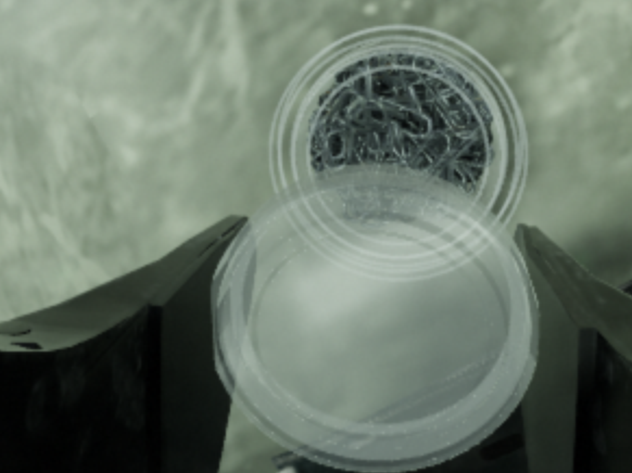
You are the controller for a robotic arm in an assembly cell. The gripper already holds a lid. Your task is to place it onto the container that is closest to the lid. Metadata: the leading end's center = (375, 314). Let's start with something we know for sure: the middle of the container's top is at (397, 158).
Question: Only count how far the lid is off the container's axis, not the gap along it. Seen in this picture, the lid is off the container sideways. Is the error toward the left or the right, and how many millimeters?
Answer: Toward the left, 2.9 mm
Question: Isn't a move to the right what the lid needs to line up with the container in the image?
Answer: Yes
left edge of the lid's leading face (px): (223, 308)
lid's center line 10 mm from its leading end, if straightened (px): (371, 336)
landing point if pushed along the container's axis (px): (384, 258)
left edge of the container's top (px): (290, 157)
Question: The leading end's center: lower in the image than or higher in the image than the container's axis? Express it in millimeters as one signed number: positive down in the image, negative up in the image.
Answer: 23.8
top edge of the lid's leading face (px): (373, 162)
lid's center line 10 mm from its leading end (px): (371, 339)
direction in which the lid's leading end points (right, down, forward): [0.04, -0.21, 0.98]
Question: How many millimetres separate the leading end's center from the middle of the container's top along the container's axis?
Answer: Can't tell exactly when looking along the axis: about 23 to 40 mm. A look from the side would settle it.
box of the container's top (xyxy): [291, 50, 505, 260]
